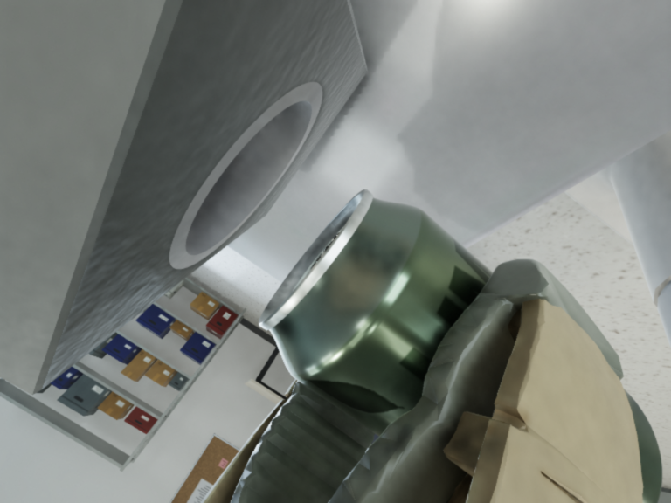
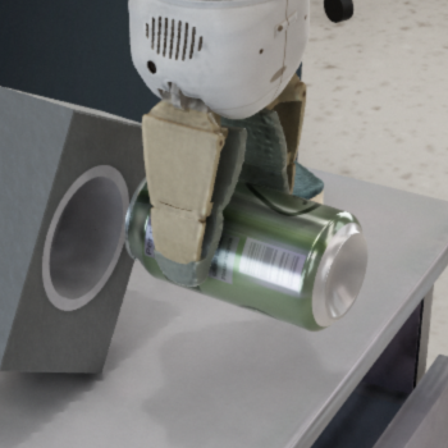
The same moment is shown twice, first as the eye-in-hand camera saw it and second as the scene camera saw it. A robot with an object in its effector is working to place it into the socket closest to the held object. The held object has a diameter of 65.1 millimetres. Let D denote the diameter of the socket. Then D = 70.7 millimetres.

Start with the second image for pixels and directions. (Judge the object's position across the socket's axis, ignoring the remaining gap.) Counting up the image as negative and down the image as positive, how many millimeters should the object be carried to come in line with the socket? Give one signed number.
+24 mm
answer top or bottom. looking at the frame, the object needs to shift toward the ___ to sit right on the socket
bottom
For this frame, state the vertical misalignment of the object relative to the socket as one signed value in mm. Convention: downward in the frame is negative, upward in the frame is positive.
+24 mm
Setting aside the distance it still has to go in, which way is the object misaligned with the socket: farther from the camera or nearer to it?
Farther
